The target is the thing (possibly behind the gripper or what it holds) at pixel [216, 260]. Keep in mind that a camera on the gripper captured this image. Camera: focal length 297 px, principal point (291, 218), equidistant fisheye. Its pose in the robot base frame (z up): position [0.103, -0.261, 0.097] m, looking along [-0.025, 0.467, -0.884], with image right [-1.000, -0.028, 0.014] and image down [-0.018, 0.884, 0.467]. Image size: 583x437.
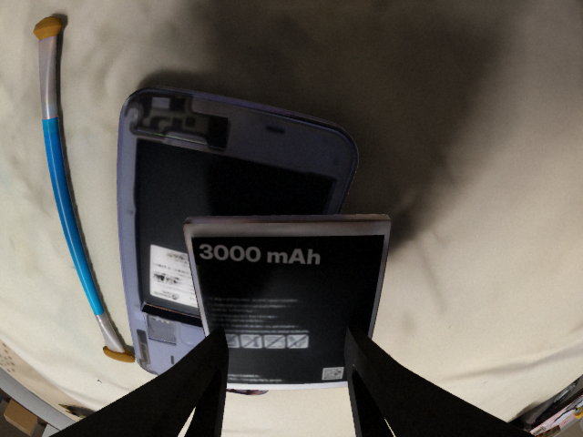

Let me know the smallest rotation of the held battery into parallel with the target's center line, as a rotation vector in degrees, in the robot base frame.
[-6, 0, 0]

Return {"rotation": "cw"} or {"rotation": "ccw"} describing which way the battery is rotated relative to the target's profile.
{"rotation": "ccw"}

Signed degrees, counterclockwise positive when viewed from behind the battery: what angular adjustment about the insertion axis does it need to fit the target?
-15

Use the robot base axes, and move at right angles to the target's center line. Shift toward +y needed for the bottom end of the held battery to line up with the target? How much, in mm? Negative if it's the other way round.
-16

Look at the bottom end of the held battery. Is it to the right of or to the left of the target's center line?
Right

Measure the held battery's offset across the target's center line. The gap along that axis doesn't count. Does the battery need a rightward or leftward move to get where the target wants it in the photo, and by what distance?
Leftward, 29 mm

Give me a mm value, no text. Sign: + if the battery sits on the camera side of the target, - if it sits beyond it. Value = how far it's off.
-12

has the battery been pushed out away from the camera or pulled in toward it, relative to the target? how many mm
pushed out away from the camera, 12 mm

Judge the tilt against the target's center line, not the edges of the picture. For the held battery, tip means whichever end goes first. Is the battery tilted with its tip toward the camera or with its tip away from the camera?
It's tilted 6° with its tip away from the camera.

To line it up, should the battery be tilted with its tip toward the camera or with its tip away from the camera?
Tilt it 6° with its tip toward the camera.

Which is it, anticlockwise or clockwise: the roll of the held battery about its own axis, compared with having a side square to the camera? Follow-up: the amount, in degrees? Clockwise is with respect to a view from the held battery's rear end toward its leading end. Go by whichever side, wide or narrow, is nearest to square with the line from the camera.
0°

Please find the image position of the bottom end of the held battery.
(288, 317)

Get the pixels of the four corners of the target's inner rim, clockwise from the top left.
(136, 137), (338, 181), (279, 342), (139, 311)

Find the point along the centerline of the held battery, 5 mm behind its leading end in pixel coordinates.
(288, 326)

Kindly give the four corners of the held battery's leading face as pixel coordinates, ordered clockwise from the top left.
(186, 215), (388, 213), (358, 377), (220, 380)

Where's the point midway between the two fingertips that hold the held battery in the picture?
(285, 340)

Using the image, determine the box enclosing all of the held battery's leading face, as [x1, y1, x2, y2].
[186, 213, 388, 380]

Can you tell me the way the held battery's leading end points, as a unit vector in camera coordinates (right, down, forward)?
[-0.02, -0.37, 0.93]

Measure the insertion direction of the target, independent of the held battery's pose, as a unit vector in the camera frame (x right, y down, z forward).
[-0.01, -0.47, 0.88]

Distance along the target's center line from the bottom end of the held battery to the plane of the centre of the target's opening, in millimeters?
12 mm

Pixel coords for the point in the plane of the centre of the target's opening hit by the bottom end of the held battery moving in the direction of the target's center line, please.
(288, 295)

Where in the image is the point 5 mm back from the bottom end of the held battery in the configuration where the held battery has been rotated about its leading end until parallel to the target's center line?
(288, 327)
